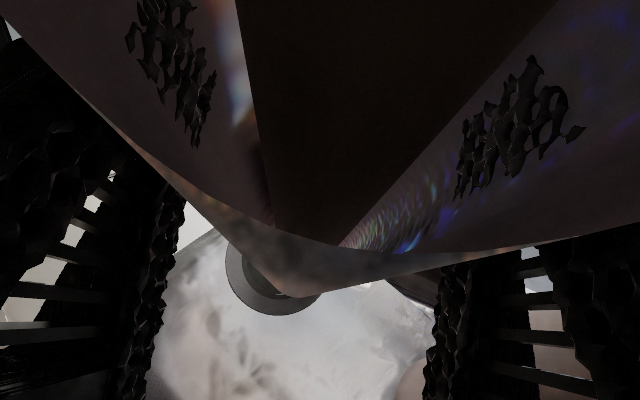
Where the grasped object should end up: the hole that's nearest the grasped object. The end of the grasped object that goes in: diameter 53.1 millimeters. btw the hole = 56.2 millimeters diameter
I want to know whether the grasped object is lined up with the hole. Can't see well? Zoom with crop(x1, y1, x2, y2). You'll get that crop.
crop(200, 130, 430, 360)
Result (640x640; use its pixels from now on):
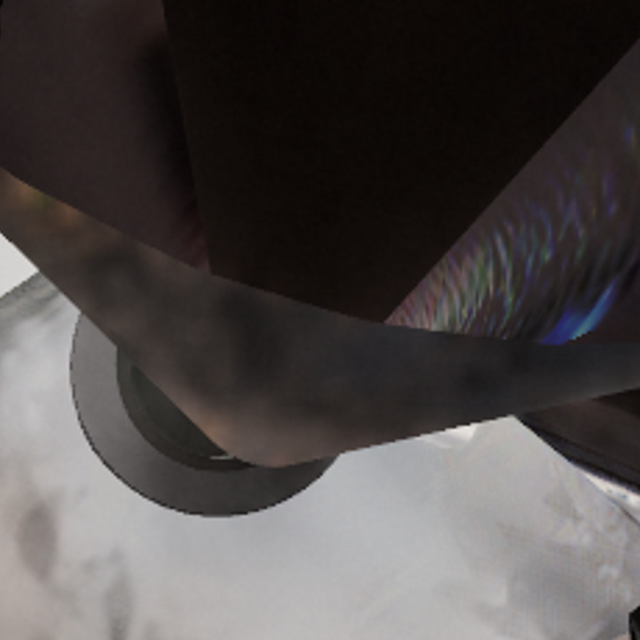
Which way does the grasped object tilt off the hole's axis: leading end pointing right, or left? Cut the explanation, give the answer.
right
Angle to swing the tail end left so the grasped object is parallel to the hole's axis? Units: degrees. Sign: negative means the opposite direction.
-6
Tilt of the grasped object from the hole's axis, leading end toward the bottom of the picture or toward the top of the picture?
down
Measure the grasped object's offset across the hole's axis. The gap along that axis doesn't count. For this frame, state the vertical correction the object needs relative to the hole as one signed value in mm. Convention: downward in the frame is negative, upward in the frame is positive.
+3.9 mm
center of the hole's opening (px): (224, 359)
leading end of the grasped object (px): (275, 372)
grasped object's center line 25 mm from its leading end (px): (278, 363)
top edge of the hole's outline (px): (227, 265)
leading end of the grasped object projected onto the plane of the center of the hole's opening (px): (274, 373)
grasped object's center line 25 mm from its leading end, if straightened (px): (288, 366)
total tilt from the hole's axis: 6 degrees
